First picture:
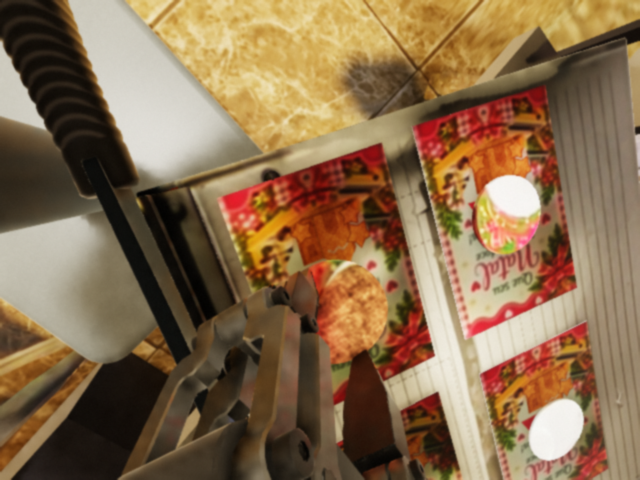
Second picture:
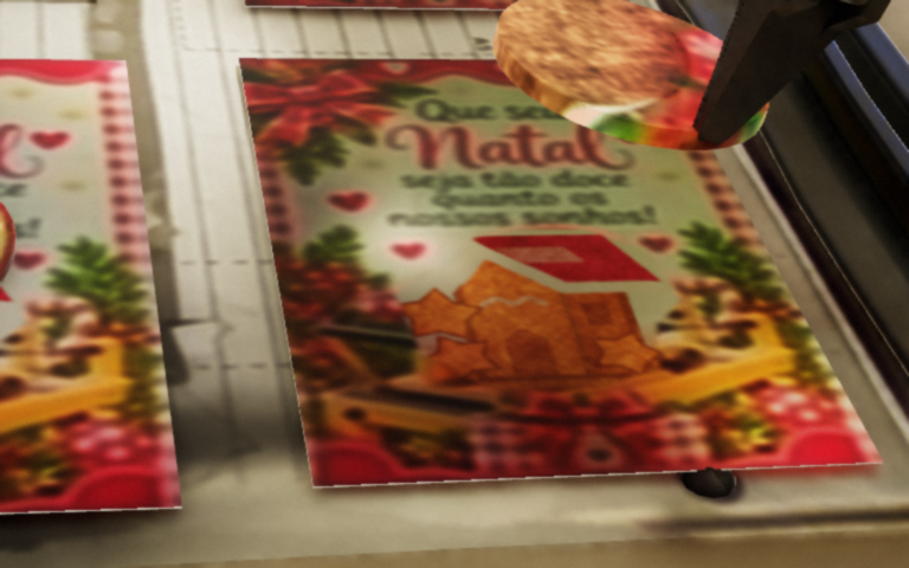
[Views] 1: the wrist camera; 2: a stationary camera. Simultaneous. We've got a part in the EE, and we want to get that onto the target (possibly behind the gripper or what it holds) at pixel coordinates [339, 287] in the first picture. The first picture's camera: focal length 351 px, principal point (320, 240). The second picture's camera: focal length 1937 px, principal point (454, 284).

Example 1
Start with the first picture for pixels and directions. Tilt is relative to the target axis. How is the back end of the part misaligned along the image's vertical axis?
Tilted down
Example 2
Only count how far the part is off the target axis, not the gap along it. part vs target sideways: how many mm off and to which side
16 mm, left
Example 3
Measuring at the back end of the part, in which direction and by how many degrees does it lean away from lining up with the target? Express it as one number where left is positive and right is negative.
+7°
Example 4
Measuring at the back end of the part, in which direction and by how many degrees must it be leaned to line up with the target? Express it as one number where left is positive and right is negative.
-7°
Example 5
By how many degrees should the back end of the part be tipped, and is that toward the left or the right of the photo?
7°, toward the right.
